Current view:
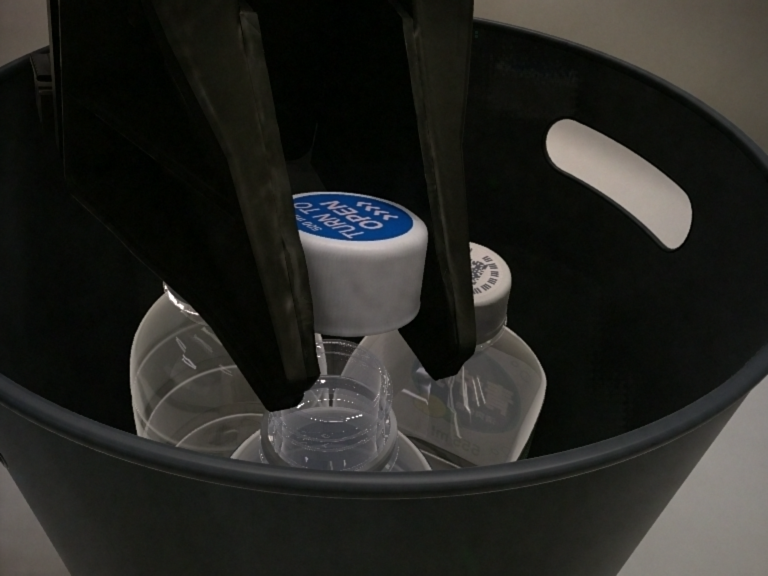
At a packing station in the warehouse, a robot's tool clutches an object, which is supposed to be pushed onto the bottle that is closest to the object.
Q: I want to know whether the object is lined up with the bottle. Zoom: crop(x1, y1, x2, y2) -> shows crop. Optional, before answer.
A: crop(210, 190, 540, 520)
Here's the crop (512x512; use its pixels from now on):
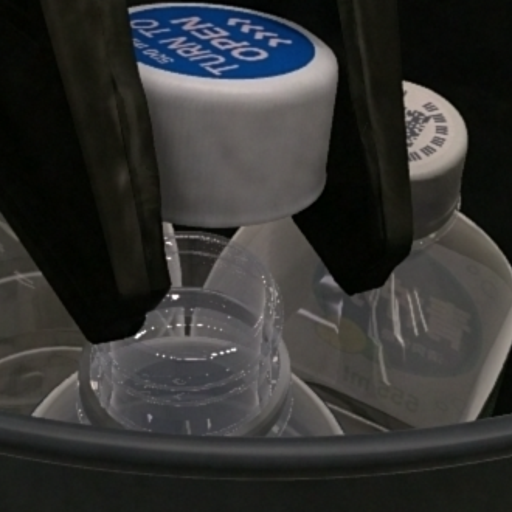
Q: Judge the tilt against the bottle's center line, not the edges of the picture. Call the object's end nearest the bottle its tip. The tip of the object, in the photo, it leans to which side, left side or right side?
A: left
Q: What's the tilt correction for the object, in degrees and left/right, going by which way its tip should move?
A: 3° right
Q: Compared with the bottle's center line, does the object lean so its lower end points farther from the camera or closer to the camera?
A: Closer
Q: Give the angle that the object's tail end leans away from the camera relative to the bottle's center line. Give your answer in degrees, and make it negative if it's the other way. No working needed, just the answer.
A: 14
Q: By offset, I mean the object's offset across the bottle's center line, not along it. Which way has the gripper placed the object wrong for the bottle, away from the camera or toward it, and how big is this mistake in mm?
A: Toward the camera, 2.0 mm.
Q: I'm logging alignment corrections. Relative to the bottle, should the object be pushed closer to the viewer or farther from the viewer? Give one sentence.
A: It should be pushed farther from the viewer.
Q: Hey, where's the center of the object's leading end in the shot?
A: (200, 165)
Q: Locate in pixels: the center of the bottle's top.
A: (187, 290)
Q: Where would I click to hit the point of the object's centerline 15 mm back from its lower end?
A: (210, 51)
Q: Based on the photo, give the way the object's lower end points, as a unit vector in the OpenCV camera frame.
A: [-0.11, 0.90, 0.43]
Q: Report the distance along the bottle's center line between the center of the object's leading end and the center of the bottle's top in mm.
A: 24.3 mm
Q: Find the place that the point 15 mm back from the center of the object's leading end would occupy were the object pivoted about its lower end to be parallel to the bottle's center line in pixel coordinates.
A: (203, 65)
